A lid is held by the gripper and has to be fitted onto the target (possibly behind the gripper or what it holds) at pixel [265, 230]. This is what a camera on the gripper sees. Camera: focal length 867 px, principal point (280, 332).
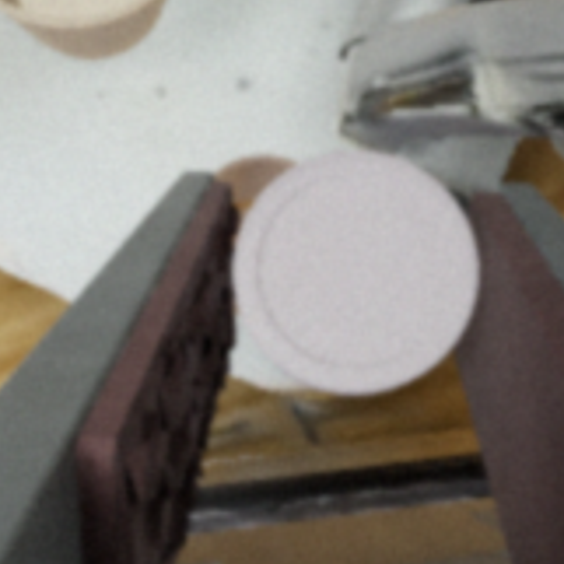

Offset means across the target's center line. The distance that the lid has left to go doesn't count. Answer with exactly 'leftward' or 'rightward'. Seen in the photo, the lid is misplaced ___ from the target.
rightward
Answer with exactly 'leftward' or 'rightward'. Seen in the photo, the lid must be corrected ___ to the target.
leftward
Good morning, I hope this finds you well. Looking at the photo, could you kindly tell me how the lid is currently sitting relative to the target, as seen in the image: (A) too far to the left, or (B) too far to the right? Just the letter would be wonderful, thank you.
B
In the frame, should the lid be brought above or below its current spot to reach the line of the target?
Above
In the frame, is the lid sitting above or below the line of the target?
Below
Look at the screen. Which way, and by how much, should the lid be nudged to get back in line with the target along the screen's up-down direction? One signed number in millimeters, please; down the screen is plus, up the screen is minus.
-9.6 mm
